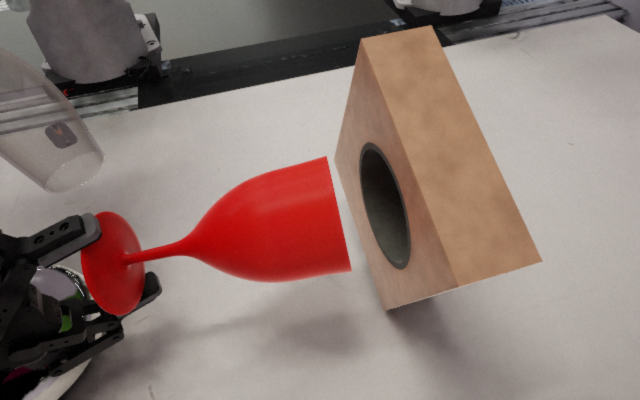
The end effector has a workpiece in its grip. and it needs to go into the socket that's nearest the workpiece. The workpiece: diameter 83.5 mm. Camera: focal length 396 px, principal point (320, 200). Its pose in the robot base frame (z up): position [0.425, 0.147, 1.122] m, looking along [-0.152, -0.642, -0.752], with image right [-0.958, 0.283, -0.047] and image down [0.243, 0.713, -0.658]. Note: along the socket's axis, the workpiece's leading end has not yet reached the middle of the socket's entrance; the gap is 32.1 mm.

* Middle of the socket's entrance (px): (381, 206)
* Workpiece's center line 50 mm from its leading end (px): (271, 228)
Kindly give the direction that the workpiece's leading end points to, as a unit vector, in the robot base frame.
[-0.98, 0.15, 0.13]
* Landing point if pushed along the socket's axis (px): (381, 202)
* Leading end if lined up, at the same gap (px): (339, 217)
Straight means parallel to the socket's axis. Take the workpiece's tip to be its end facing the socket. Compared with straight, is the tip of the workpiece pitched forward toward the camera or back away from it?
The tip is pitched forward toward the camera.
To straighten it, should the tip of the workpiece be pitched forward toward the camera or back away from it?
The tip should be pitched back away from the camera.
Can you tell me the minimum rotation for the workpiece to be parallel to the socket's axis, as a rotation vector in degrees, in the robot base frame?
[0, -7, 8]
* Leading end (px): (339, 213)
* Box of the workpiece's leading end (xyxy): [326, 155, 352, 271]
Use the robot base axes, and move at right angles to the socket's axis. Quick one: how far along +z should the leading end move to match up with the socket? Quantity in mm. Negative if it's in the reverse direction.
-3.7
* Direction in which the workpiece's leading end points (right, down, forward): [0.98, -0.22, -0.04]
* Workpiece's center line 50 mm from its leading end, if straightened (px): (270, 231)
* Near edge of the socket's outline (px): (401, 201)
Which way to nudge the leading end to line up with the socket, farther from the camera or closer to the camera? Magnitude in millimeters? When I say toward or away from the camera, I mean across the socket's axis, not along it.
Unclear from this view: somewhere between 1.0 mm closer and 10.0 mm farther. I'd look again from closer, or from another side.
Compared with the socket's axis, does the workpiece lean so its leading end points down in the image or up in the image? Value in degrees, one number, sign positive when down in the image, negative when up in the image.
+2
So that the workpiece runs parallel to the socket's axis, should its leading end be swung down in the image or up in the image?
Up
